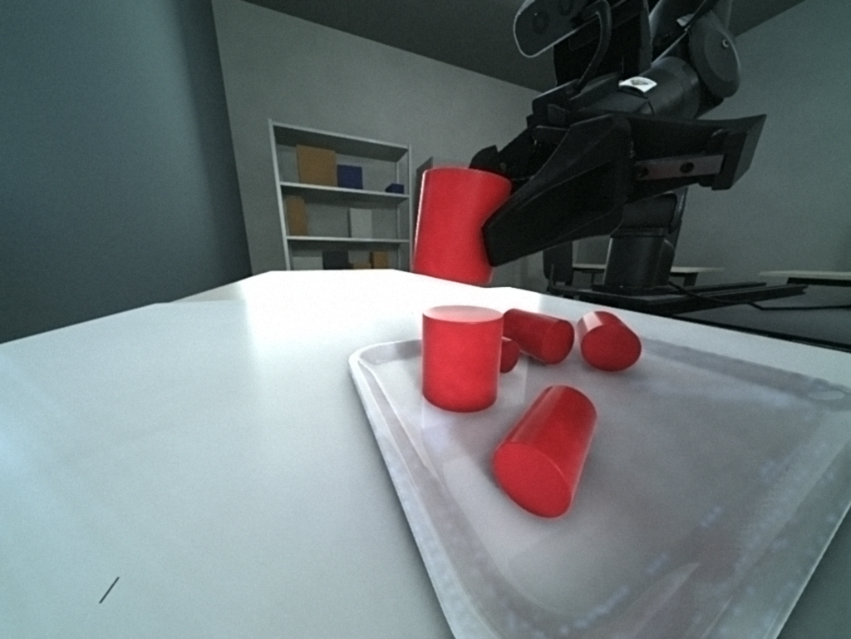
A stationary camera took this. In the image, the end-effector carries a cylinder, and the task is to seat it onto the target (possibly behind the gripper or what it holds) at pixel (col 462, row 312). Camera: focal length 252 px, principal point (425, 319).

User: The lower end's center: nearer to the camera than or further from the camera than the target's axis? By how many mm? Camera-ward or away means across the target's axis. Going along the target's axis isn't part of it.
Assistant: Unclear from this view: probably between 1.0 mm further and 13.0 mm further. I'd look again from closer, or from another side.
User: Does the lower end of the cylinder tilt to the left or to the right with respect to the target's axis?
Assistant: left
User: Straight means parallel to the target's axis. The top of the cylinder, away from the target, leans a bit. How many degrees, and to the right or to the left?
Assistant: 8° to the right
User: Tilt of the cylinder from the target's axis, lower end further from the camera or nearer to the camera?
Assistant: further
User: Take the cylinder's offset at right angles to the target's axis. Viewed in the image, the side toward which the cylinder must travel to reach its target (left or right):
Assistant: Right
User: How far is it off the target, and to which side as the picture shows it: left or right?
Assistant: 7.0 mm to the left
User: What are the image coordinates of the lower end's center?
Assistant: (450, 275)
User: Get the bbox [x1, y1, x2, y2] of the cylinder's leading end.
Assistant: [412, 268, 490, 284]
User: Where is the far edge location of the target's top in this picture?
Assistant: (461, 304)
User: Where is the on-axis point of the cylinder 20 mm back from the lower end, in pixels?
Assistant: (457, 239)
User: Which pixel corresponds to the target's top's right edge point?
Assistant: (503, 313)
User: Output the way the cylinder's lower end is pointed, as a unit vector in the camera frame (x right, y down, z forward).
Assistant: [-0.14, 0.94, 0.31]
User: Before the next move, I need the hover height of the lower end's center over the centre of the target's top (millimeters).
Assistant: 19.6
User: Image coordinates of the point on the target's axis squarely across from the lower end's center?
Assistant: (463, 276)
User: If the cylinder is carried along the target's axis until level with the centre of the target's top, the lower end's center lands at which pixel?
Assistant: (449, 308)
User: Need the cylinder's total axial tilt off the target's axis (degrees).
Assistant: 9
